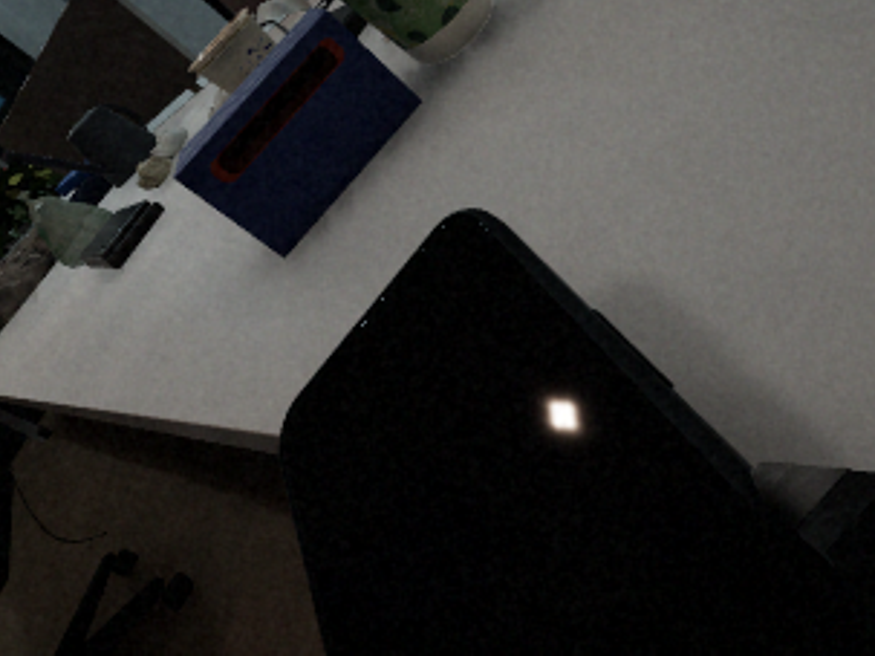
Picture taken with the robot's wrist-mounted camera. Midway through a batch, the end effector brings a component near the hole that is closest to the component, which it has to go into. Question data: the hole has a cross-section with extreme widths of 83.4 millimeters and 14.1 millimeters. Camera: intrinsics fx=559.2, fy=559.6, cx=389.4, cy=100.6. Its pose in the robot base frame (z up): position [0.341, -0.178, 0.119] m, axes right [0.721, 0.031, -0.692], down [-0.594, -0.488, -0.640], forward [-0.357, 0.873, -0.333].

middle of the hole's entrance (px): (278, 110)
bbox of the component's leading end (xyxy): [282, 207, 468, 414]
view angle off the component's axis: 48°
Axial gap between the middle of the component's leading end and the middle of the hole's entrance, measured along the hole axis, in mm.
Can't tell exactly when looking along the axis: probably 143 to 174 mm. A look from the side would help.
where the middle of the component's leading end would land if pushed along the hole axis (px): (293, 148)
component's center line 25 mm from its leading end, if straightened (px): (406, 376)
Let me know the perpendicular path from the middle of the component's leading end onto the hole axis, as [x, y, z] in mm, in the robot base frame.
[9.0, 4.4, 20.0]
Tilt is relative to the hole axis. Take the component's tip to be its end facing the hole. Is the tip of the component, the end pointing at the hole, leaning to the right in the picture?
No
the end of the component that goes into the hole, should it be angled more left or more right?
right
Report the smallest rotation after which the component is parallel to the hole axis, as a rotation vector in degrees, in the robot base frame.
[-12, -6, 4]
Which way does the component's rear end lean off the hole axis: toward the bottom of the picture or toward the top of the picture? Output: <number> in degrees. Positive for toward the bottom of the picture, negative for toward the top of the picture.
12
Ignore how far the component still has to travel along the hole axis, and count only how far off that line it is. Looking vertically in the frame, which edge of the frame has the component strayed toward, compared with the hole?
The bottom edge
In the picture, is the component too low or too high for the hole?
It's too low in the picture.
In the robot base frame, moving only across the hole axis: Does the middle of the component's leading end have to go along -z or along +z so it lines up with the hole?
+z
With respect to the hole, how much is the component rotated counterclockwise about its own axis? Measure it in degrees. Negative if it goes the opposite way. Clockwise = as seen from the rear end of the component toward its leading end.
6
